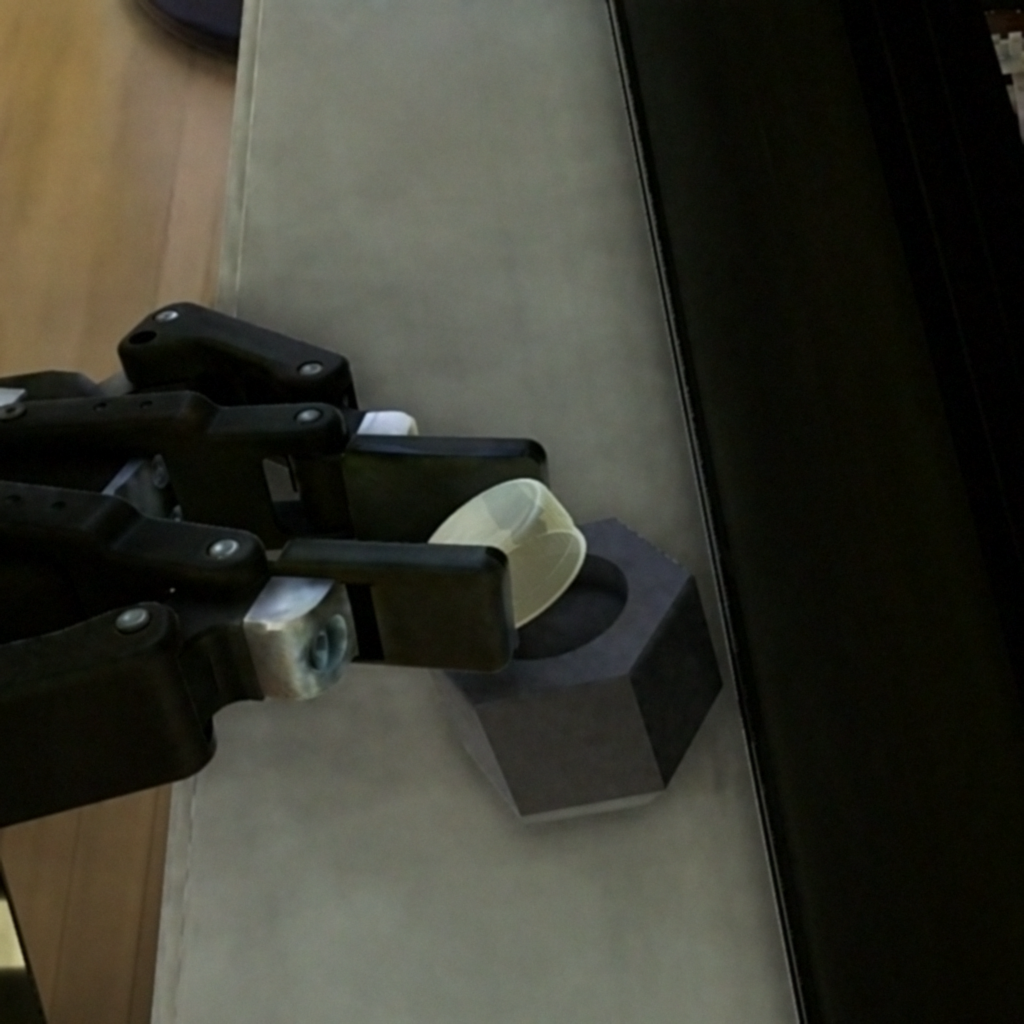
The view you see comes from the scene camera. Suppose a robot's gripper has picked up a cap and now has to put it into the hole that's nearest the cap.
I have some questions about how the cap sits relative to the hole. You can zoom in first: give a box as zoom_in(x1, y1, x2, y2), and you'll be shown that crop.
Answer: zoom_in(360, 460, 690, 790)
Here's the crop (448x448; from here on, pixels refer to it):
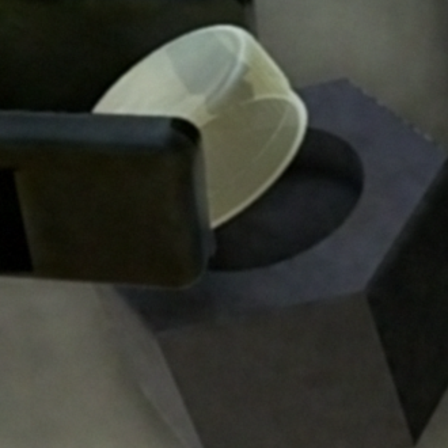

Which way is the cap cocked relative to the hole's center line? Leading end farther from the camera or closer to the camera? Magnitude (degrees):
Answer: 8° closer

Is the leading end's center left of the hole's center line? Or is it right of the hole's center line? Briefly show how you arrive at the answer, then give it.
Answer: Leading end at [218, 166], hole at [257, 195]
Gap along the axis ≈ 8.1 mm
Pushed straight in, it lands at [235, 213]
Its miss has a component of 27.1 px left
Scale that way ≈ 7.67 px/mm
Offset = 27.1 / 7.67 = 3.5 mm
So: Left

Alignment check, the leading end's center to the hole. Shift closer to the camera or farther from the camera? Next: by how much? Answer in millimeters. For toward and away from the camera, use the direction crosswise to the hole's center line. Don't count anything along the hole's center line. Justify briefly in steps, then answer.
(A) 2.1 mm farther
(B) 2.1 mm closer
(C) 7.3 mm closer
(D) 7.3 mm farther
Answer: Leading end at [218, 166], hole at [257, 195]
Gap along the axis ≈ 8.1 mm
Pushed straight in, it lands at [235, 213]
Its miss has a component of 10.1 px closer to the camera
Scale that way ≈ 4.7 px/mm
Offset = 10.1 / 4.7 = 2.1 mm
So: A

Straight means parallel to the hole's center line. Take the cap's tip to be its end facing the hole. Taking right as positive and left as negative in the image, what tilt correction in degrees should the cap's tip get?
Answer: -16°

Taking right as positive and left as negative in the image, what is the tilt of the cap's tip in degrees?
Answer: 16°

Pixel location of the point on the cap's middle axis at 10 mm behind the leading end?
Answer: [173, 109]

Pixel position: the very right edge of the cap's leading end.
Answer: [305, 106]

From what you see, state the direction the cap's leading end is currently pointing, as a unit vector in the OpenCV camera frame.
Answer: [0.56, 0.73, 0.40]

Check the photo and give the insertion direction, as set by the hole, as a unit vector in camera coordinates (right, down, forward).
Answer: [0.28, 0.79, 0.54]

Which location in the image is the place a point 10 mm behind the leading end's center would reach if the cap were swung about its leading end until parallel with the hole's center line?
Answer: [195, 104]
